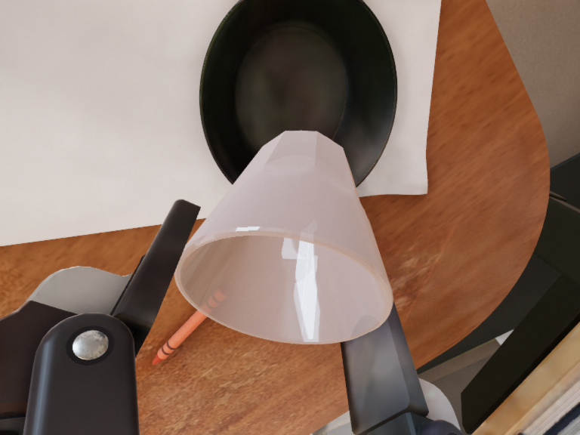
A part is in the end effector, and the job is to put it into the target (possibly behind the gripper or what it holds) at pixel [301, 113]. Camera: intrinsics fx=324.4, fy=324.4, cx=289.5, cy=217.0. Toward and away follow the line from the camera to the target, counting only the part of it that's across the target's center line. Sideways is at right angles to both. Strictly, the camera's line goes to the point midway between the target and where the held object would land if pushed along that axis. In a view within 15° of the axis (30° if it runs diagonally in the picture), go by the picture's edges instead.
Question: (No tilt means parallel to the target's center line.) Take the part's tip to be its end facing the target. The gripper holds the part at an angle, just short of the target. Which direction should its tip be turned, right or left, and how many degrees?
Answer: Left, 22 degrees

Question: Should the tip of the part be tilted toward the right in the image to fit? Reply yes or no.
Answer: no

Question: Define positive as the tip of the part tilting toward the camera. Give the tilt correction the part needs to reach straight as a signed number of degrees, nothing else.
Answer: -10

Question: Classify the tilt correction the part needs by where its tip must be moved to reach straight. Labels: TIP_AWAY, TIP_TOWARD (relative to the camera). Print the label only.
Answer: TIP_AWAY

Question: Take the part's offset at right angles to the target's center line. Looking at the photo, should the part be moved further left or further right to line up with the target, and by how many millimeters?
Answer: Further right, 10 mm

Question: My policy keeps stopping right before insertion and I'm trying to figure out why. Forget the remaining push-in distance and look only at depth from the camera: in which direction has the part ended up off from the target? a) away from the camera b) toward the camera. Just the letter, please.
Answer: a

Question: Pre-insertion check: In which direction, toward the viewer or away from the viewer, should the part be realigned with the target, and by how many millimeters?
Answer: Toward the viewer, 14 mm
